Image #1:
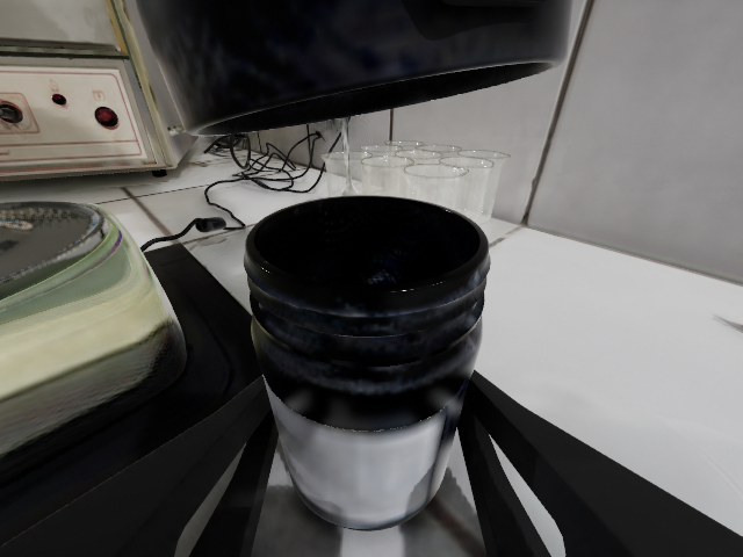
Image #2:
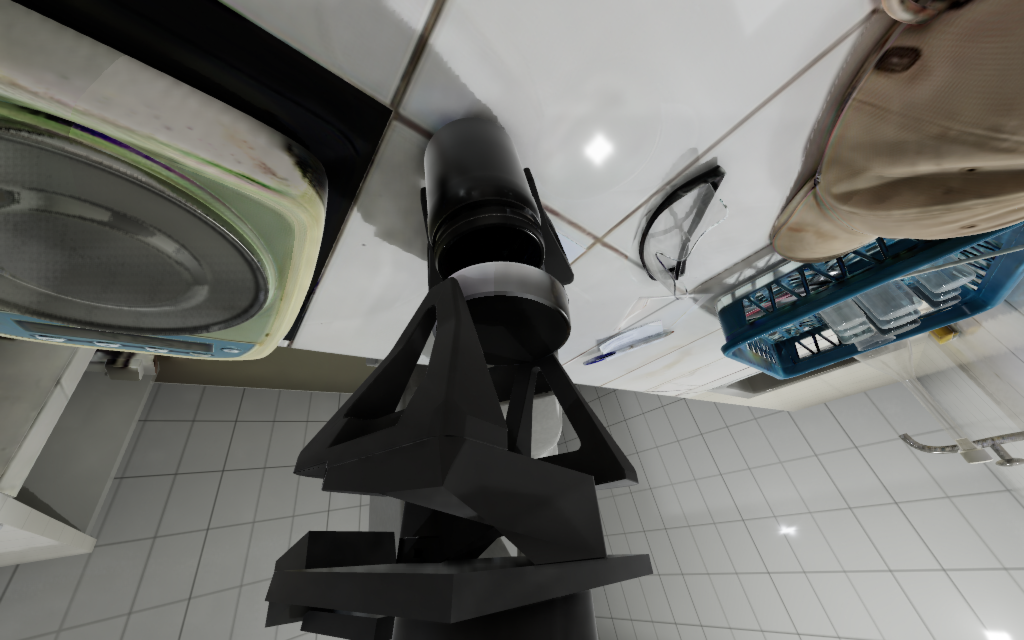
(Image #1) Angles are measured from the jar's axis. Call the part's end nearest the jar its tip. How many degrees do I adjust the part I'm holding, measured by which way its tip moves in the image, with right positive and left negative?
-10°
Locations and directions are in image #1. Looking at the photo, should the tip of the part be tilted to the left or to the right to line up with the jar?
To the left.
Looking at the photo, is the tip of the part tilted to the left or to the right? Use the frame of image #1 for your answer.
To the right.
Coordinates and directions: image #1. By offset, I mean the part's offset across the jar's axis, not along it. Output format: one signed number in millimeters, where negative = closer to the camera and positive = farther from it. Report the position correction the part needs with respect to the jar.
3
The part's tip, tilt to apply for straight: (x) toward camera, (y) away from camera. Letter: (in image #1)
y
